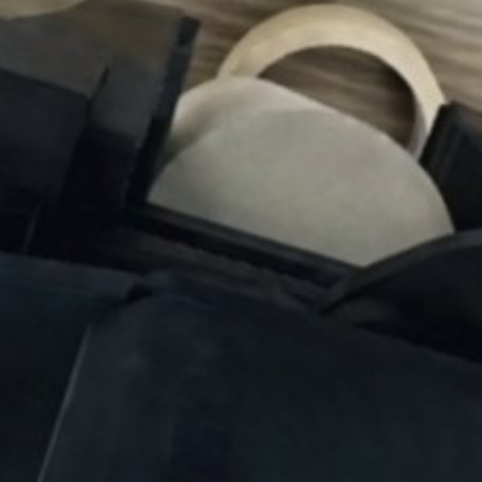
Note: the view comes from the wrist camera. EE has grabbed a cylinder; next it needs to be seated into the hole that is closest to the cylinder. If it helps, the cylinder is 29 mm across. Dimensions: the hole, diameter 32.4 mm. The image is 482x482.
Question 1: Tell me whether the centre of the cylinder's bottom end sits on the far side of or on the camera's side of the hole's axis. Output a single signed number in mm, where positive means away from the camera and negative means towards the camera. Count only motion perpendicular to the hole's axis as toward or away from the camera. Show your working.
Leading end at [238, 165], hole at [329, 140]
Gap along the axis ≈ 6.7 mm
Pushed straight in, it lands at [238, 152]
Its miss has a component of 5.3 px away from the camera
Scale that way ≈ 5.66 px/mm
Offset = 5.3 / 5.66 = 0.9 mm
=> 0.9
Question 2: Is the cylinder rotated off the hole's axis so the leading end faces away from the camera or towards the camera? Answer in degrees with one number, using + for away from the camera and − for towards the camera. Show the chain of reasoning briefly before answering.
If it were straight, the cylinder would be seen about 20° from end-on
It's seen about 7° from end-on
Its back end leans 20 - 7 = 13° towards the camera, so its leading end points away from the camera
=> 13
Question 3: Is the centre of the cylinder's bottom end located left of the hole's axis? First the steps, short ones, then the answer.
Leading end at [238, 165], hole at [329, 140]
Gap along the axis ≈ 6.7 mm
Pushed straight in, it lands at [238, 152]
Its miss has a component of 90.8 px left
Scale that way ≈ 5.97 px/mm
Offset = 90.8 / 5.97 = 15.2 mm
=> Yes
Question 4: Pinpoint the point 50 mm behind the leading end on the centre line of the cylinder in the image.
[260, 210]
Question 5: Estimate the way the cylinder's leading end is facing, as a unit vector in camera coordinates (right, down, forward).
[-0.11, -0.05, 0.99]
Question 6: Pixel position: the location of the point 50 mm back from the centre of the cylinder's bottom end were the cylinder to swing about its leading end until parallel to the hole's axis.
[231, 305]
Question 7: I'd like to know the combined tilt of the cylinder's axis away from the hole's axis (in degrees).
14°
